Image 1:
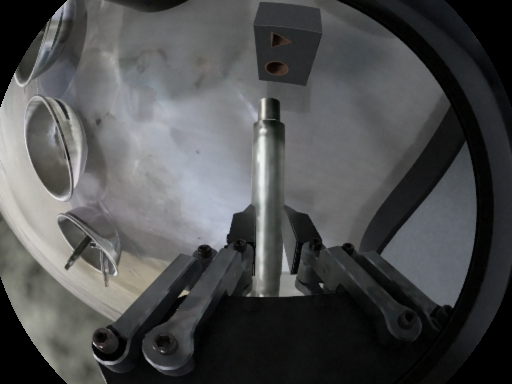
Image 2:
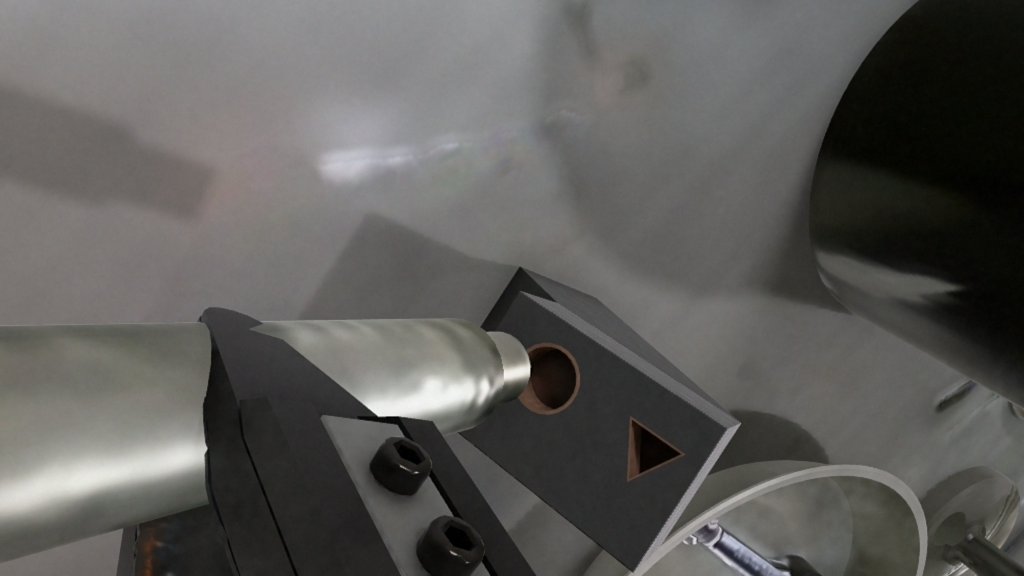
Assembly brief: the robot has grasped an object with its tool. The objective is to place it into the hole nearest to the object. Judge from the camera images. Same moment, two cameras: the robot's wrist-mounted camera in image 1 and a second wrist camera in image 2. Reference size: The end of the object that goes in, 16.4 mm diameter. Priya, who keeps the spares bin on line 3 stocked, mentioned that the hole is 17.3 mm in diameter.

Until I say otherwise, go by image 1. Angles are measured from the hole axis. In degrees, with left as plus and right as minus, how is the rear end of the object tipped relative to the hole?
-7°

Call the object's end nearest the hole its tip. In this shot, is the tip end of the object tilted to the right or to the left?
It's tilted to the left.

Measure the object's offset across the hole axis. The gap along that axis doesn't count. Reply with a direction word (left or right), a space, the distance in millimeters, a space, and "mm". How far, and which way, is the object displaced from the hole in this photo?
left 2.3 mm

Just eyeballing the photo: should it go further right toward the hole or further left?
It should go further right.
